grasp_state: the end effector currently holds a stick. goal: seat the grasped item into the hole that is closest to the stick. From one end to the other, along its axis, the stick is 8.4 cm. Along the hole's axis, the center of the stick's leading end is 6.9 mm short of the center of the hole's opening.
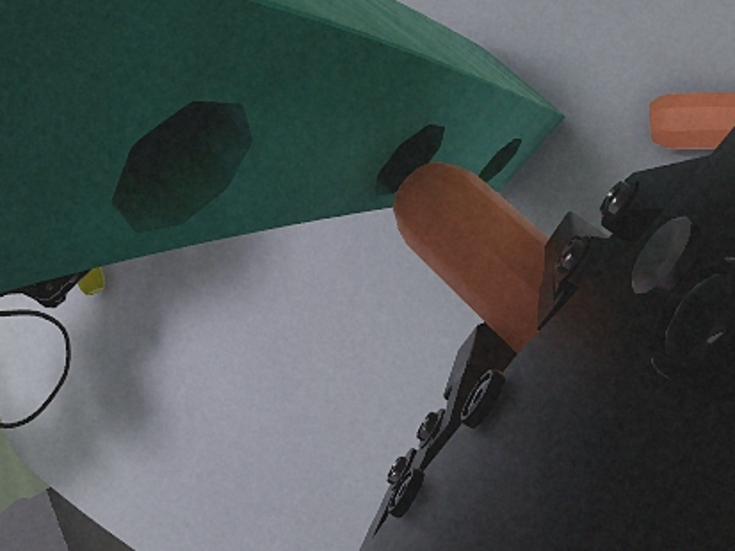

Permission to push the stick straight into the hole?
Not yet. Swing the stick's rear end 11 degrees away from the viewer, pivoting on its leading end. Shift the stick 0.0032 m toward the top of the picture and 0.0038 m away from the viewer. Then guide it straight in.
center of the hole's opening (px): [410, 160]
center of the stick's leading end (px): [418, 188]
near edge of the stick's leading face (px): [403, 175]
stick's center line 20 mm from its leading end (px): [484, 249]
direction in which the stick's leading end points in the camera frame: [-0.69, -0.67, 0.26]
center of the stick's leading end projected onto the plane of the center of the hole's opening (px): [395, 167]
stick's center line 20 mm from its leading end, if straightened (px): [486, 254]
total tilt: 11 degrees
